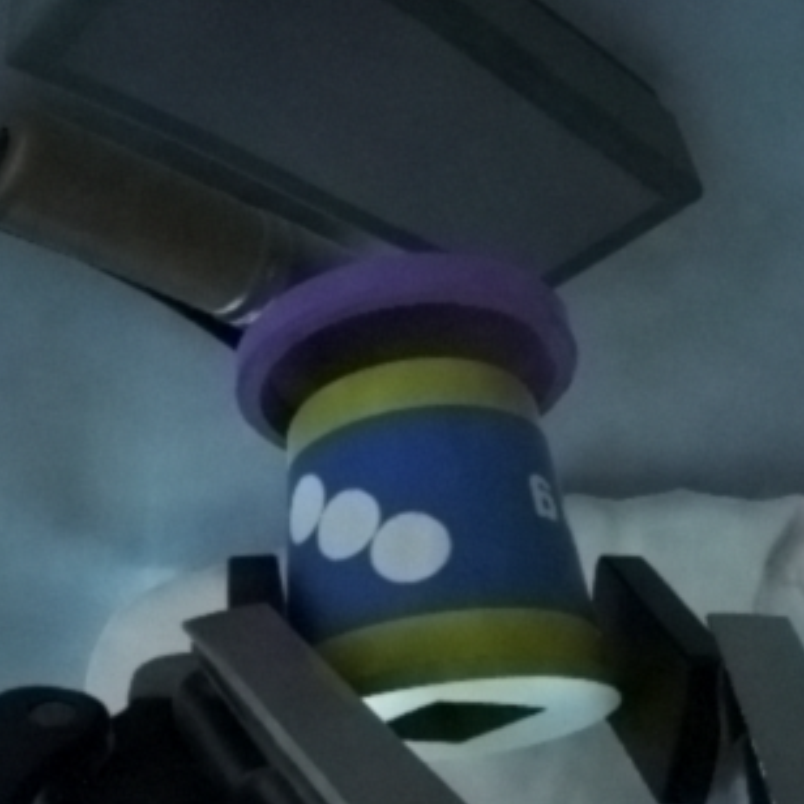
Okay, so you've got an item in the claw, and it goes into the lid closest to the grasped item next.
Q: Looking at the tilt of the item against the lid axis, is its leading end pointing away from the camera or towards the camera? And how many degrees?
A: towards, 1°

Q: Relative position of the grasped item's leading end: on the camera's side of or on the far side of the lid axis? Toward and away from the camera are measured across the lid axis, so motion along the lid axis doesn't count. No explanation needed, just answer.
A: far side

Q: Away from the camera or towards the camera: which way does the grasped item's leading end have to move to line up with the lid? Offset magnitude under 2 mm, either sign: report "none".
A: towards

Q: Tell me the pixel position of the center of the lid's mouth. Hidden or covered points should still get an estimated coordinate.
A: [408, 389]

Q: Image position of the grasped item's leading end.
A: [411, 420]

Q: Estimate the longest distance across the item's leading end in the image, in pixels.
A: 249 px

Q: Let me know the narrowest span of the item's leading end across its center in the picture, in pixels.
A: 116 px

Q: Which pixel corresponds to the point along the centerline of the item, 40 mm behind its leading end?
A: [443, 675]

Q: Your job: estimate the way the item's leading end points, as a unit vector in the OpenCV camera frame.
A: [-0.05, -0.91, 0.41]

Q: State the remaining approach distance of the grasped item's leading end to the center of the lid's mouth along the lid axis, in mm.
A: 2 mm

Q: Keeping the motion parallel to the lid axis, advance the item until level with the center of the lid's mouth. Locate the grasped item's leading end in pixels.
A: [409, 408]
